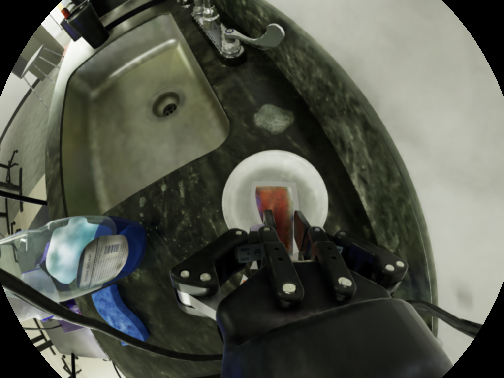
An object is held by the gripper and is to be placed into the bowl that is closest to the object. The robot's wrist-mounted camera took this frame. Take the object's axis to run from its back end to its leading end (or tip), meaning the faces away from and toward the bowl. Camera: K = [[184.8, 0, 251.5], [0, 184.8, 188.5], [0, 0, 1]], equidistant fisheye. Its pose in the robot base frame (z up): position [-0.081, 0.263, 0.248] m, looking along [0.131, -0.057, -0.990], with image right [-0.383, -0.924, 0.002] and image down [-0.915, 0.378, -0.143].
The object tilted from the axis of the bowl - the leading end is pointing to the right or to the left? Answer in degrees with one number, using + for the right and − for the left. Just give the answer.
-1
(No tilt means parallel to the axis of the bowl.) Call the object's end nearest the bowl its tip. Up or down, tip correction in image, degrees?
Up 20°
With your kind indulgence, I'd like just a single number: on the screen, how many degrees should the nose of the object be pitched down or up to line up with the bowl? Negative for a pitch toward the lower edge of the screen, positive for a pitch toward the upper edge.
+20°
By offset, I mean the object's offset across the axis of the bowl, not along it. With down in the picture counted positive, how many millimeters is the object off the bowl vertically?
24.3 mm
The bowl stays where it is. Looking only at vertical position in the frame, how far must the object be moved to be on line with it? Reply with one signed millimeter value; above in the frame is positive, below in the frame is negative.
+24.3 mm
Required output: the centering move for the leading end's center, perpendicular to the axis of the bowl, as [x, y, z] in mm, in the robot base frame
[19.2, -17.1, 0.0]
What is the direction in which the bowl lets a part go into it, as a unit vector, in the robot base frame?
[0.00, 0.00, -1.00]
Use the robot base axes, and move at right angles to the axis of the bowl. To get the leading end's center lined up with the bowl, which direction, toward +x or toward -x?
+x
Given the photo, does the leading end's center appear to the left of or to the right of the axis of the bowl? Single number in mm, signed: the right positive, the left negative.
-8.5
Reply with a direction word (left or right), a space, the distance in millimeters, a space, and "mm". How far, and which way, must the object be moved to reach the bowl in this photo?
right 8.5 mm
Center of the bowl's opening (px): [277, 202]
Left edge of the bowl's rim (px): [224, 202]
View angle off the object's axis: 18°
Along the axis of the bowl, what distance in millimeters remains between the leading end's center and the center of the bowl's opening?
Hard to tell when looking along the axis: about 24 to 45 mm. A look from the side would settle it.
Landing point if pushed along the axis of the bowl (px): [269, 225]
